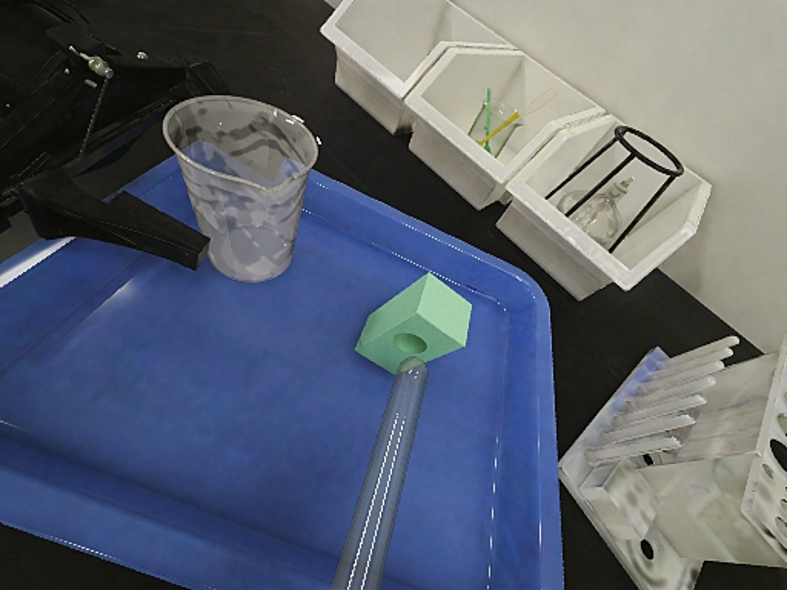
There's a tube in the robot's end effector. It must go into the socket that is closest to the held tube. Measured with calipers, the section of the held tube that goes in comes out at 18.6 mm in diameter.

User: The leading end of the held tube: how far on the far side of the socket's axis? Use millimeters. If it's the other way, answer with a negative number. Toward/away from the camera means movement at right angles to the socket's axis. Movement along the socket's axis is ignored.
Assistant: 0.4

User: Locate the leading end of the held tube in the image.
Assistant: (416, 359)

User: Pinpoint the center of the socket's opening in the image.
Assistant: (409, 343)

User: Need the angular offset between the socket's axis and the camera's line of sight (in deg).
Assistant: 58

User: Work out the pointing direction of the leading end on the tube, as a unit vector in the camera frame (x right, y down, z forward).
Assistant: [0.27, -0.73, 0.63]

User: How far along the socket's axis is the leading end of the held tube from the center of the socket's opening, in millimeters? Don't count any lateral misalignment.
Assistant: 9.4 mm

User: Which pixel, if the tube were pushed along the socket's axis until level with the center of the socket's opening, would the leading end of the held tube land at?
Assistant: (419, 346)

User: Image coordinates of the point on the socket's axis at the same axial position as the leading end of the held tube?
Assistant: (406, 356)

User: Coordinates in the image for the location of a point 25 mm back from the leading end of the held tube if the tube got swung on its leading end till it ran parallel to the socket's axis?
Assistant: (406, 397)
